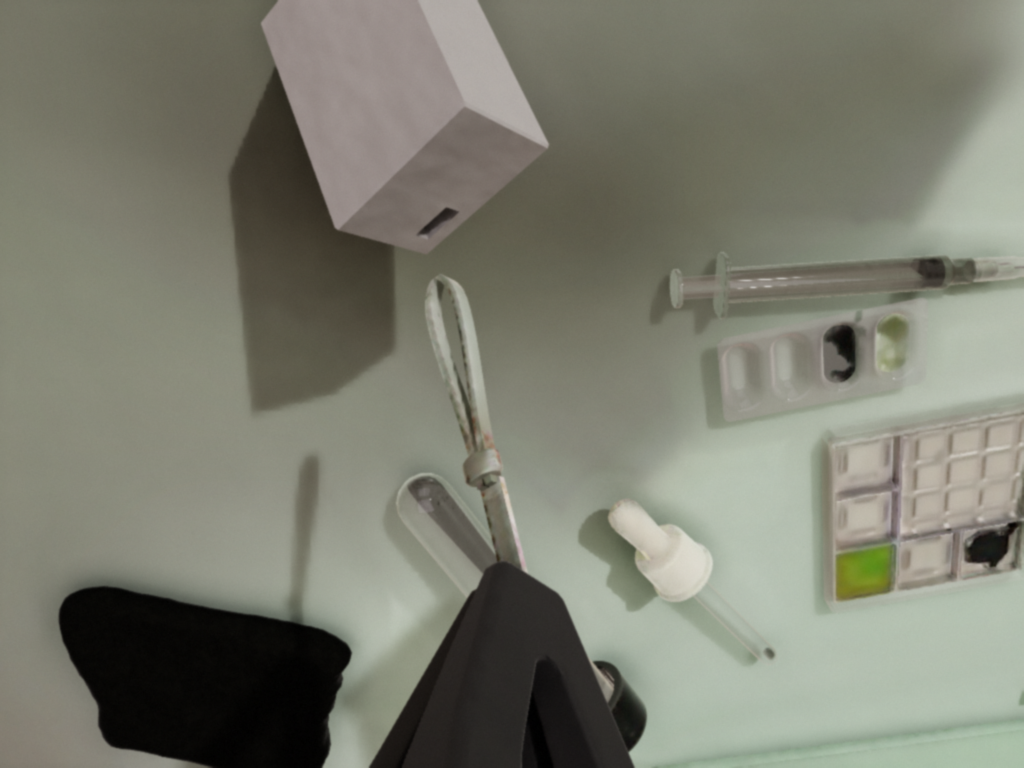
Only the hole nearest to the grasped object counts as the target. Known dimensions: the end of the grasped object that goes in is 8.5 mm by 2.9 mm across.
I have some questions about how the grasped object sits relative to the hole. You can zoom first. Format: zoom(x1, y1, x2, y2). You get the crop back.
zoom(300, 110, 610, 420)
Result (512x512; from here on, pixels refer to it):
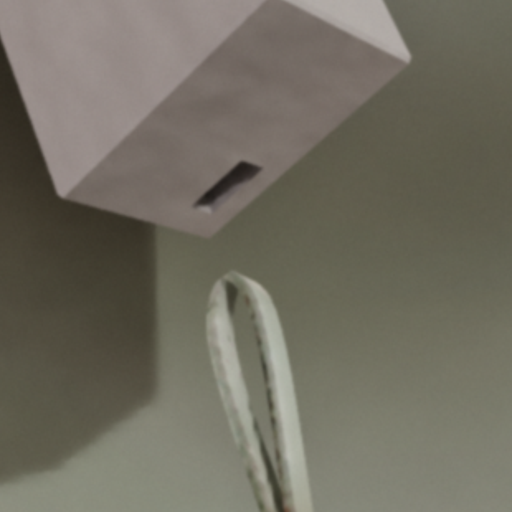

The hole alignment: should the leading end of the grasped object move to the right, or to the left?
Right

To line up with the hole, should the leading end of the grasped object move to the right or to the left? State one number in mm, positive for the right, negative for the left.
3.8
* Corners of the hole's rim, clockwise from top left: (190, 207), (241, 160), (263, 168), (212, 213)
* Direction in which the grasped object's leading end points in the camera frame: [-0.23, -0.84, 0.49]
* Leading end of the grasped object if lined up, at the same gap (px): (270, 294)

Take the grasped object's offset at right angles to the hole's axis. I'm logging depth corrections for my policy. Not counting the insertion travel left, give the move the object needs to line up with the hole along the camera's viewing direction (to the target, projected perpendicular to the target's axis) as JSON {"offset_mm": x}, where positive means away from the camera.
{"offset_mm": 6.6}
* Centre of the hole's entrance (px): (226, 187)

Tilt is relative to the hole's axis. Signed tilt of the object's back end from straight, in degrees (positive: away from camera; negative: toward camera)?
-9°

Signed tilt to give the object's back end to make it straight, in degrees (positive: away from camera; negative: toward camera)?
+9°

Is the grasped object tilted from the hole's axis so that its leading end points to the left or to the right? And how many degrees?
7 deg right

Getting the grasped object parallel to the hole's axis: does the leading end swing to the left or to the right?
Left
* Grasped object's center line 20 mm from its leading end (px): (265, 424)
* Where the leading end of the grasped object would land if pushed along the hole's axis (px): (186, 171)
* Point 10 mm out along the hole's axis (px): (253, 252)
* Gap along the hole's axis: 16.1 mm
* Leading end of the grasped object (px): (230, 281)
